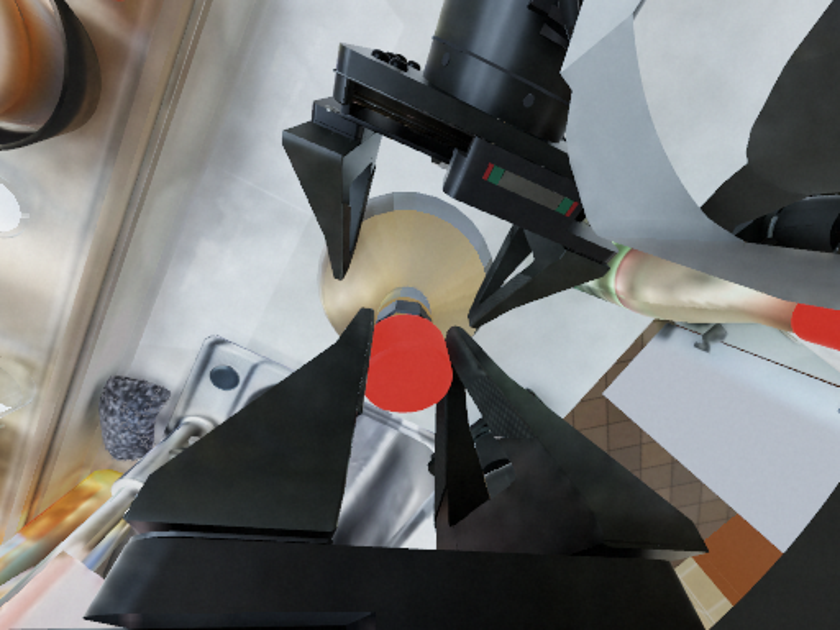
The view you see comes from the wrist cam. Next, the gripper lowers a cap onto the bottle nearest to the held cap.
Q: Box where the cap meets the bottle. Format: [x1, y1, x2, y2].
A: [320, 290, 490, 460]
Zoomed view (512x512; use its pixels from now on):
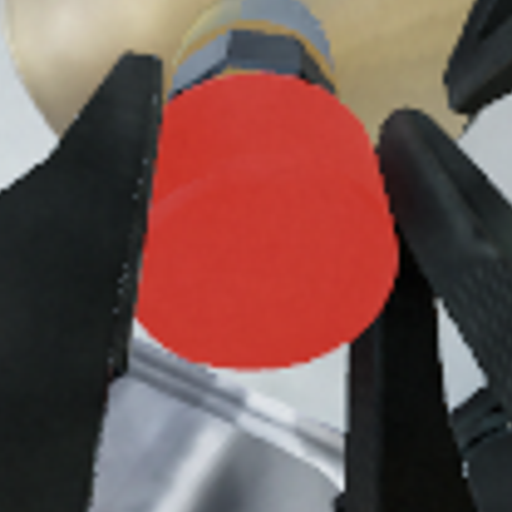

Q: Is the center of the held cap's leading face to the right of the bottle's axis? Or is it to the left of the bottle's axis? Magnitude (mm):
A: 0.6 mm right

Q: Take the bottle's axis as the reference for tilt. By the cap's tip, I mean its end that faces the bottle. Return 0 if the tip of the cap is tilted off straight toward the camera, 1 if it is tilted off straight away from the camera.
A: 0

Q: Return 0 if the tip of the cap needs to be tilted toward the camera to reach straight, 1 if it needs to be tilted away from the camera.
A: 1

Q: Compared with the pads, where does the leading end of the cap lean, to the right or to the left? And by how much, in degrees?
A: 0°

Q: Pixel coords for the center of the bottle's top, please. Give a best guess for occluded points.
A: (250, 147)

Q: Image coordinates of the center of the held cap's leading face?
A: (253, 171)

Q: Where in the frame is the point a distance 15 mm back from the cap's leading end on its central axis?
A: (257, 250)

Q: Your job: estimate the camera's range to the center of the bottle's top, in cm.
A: 12.1 cm

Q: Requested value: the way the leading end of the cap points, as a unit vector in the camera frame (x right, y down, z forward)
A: [-0.08, -0.52, 0.85]

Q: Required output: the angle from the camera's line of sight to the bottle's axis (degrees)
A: 22

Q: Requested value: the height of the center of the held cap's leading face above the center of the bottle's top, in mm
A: 7.7

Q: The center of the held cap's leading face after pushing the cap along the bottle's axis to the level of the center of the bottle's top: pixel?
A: (254, 148)

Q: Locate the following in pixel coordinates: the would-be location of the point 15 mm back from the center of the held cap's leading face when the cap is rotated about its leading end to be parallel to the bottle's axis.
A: (251, 224)
